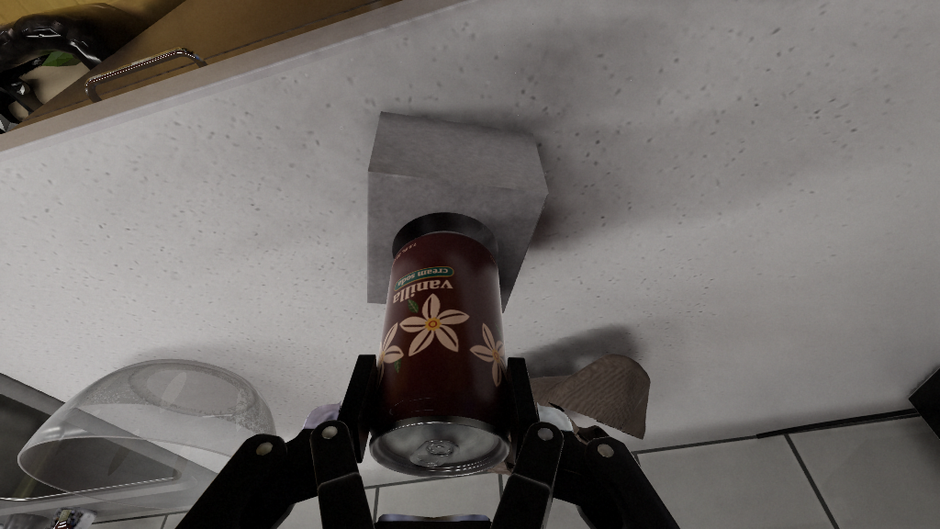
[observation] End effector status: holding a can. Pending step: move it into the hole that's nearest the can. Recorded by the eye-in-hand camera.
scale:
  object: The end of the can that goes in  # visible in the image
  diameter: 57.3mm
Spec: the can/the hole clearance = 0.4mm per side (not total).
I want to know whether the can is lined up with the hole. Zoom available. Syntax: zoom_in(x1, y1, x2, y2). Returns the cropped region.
zoom_in(280, 89, 720, 529)
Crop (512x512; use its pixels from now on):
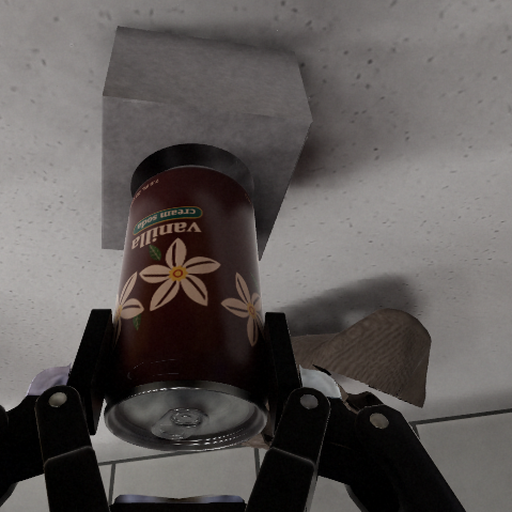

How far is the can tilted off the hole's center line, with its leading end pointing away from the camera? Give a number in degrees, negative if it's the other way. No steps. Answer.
1

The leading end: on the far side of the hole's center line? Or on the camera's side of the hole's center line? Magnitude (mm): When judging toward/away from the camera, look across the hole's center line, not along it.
Far side, 4 mm

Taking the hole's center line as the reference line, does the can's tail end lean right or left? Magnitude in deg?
Left, 1 degree

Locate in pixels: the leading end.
(192, 200)

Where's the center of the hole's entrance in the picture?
(192, 190)

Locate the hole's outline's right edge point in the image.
(253, 191)

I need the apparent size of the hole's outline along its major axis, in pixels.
123 px

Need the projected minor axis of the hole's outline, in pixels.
87 px

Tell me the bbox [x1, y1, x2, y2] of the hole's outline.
[130, 143, 254, 230]

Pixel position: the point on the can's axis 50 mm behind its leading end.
(189, 287)

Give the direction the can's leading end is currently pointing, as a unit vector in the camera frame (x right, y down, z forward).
[-0.02, -0.71, 0.70]

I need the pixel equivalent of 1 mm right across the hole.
2.1

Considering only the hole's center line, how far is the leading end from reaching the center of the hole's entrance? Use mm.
2 mm

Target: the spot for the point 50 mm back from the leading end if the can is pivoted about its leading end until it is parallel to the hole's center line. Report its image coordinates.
(192, 289)

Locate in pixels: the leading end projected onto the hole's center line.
(192, 194)

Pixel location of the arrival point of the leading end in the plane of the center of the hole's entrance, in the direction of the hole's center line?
(192, 197)

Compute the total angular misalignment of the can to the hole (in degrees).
2 degrees

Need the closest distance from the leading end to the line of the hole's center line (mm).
4 mm
